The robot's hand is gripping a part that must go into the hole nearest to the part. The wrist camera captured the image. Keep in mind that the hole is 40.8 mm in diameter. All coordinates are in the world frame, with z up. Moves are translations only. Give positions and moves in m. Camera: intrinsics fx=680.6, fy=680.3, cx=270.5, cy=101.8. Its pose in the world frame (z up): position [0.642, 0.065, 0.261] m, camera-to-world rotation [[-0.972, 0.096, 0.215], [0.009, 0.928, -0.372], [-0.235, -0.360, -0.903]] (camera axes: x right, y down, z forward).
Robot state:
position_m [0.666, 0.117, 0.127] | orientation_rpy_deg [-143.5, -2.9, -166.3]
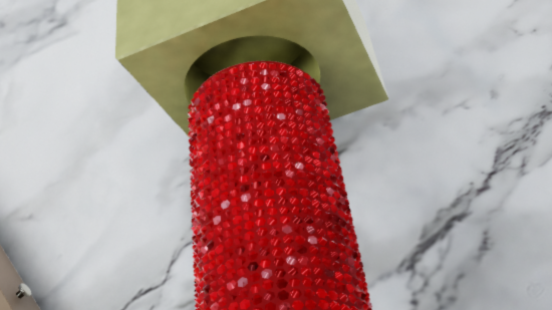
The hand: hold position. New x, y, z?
[0.666, 0.117, 0.127]

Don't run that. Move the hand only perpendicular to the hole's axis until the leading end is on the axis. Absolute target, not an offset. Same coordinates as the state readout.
[0.667, 0.118, 0.125]
